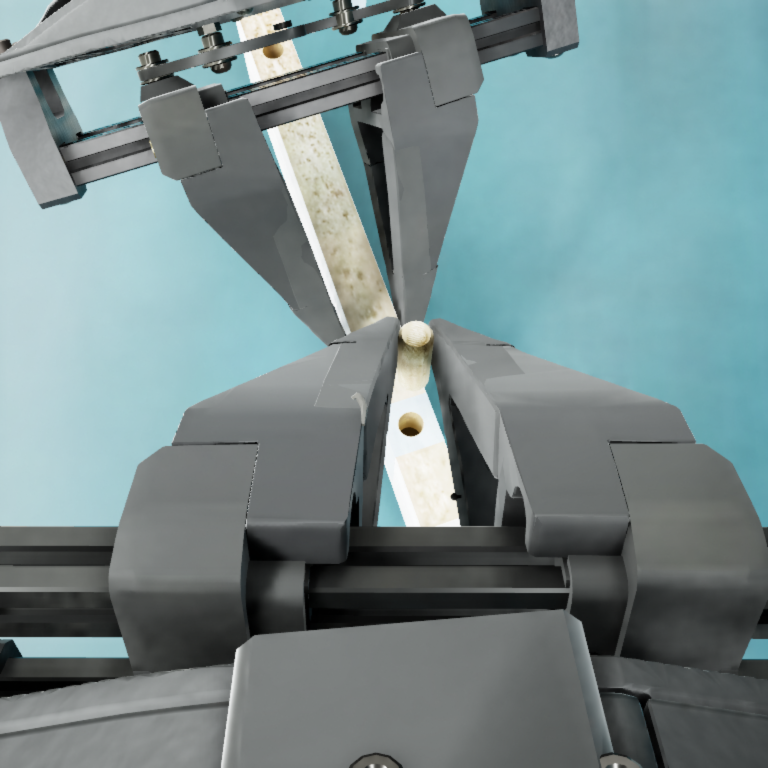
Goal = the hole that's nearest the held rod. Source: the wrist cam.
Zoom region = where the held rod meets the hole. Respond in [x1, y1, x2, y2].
[310, 300, 510, 500]
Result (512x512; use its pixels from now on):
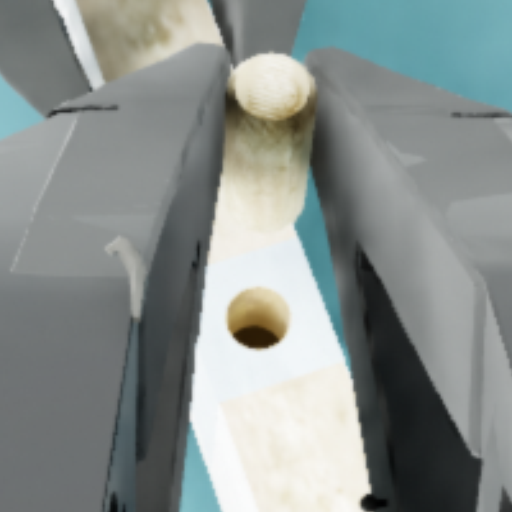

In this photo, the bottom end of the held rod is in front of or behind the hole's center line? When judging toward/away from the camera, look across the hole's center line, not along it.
In front

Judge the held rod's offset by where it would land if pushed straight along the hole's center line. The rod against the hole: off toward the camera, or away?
toward the camera

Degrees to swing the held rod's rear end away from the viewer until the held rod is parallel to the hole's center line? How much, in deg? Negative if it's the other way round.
-3.9

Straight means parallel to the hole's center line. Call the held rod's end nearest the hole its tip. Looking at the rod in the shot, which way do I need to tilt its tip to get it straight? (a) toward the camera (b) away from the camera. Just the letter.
b

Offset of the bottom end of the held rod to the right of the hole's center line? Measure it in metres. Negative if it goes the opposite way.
-0.0007

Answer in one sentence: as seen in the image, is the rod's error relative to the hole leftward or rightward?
Its error is leftward.

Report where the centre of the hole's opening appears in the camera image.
(258, 318)

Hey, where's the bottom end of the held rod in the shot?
(263, 202)

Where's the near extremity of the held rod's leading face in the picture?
(259, 239)

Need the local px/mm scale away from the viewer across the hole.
7.9

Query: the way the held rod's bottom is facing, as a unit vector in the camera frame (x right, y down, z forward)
[0.00, 0.39, 0.92]

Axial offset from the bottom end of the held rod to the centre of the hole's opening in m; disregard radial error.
0.0486 m
